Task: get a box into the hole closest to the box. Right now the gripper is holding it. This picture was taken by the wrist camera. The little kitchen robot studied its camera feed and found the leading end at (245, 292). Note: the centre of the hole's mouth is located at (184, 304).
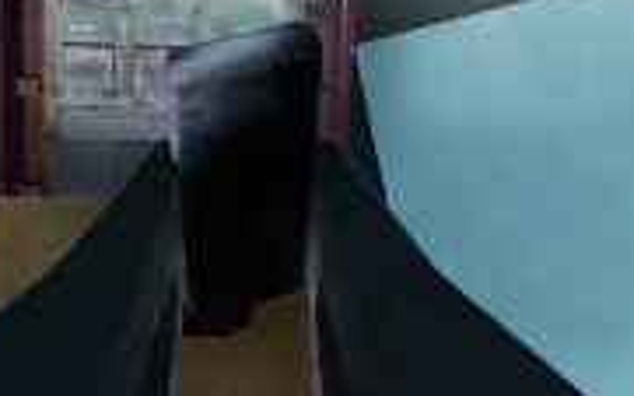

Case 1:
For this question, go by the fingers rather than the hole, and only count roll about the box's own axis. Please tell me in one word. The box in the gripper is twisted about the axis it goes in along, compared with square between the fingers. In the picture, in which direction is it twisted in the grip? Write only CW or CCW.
CCW

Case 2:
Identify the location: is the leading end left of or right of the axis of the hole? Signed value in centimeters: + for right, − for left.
0.80

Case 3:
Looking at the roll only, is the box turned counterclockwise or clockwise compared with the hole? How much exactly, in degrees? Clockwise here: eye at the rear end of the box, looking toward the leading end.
counterclockwise, 19°

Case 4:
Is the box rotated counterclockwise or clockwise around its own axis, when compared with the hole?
counterclockwise

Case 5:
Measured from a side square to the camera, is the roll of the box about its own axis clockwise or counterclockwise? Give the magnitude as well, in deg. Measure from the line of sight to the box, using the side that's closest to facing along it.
counterclockwise, 18°

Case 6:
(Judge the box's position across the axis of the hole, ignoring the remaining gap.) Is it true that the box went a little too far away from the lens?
No

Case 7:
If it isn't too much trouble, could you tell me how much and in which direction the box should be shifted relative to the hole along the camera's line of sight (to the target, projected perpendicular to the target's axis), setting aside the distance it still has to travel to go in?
0.8 mm away from the camera

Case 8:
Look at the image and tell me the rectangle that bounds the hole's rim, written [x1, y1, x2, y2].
[113, 273, 254, 336]

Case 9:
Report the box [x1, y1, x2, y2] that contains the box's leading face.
[180, 258, 310, 329]

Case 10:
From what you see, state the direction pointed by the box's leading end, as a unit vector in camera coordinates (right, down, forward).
[0.01, 0.75, 0.66]
